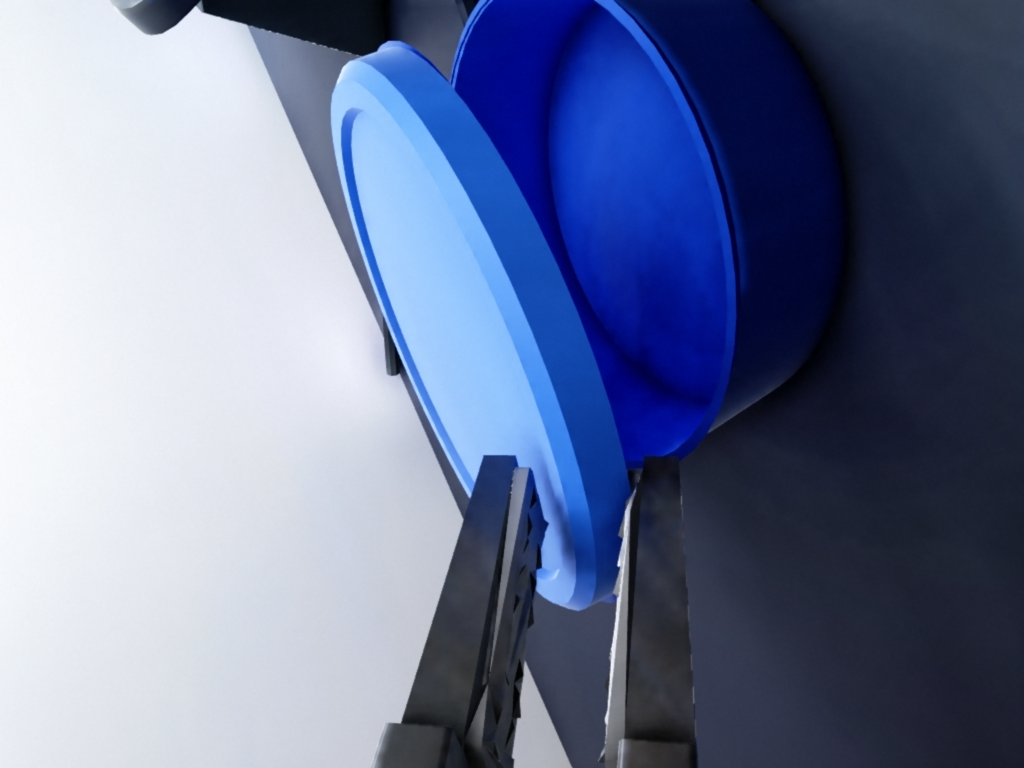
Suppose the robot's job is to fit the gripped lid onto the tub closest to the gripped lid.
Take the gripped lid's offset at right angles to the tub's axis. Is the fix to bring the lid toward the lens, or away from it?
Away from the lens, 5.9 mm.
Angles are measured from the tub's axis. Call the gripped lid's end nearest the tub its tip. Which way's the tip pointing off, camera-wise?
Toward the camera.
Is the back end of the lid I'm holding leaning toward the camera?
No.
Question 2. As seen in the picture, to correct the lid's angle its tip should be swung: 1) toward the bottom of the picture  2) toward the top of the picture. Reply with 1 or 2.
1
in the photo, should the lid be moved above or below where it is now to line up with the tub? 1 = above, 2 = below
1
